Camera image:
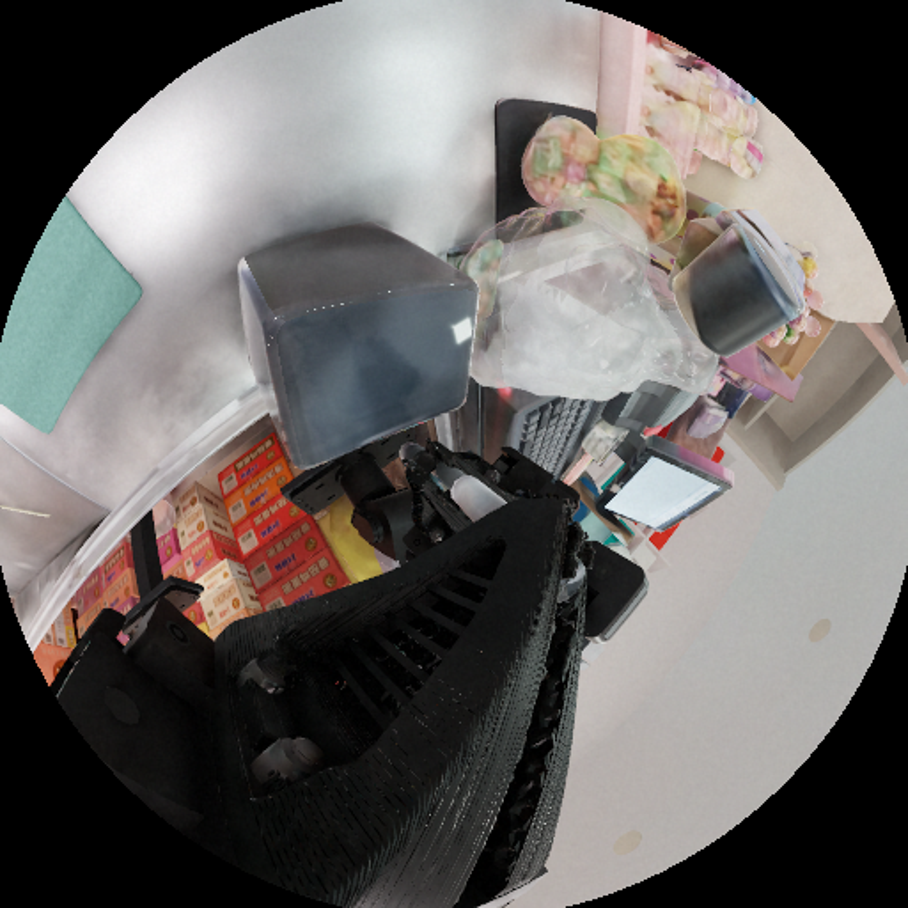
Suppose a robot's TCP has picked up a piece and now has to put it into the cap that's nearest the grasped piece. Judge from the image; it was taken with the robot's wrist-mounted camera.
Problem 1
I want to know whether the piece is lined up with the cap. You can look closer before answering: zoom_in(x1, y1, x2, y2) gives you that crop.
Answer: zoom_in(330, 390, 510, 570)
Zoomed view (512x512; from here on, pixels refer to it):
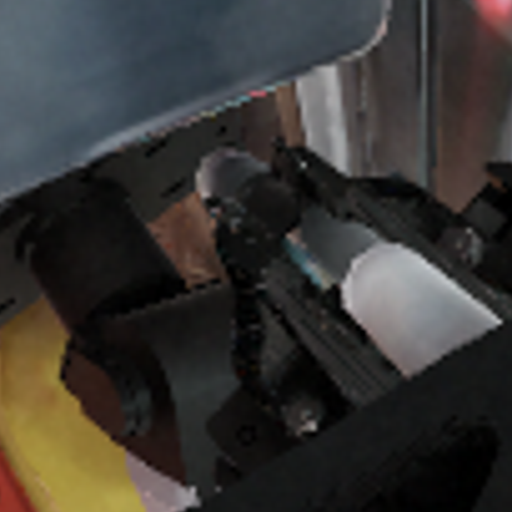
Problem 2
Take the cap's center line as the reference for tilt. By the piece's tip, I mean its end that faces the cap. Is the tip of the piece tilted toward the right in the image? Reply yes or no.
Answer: yes
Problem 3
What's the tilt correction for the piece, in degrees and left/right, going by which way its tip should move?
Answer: 3.5° left
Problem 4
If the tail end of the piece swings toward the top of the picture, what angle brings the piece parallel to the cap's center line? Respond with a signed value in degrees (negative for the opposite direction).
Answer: 2.9
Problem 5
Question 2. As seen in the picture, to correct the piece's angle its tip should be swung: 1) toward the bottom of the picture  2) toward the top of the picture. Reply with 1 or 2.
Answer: 1
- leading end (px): (324, 228)
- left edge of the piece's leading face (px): (297, 230)
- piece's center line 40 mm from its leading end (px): (437, 336)
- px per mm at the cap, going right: 6.5
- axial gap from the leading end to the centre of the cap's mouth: 7.4 mm
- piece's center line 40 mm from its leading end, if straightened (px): (459, 314)
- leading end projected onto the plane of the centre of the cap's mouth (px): (307, 217)
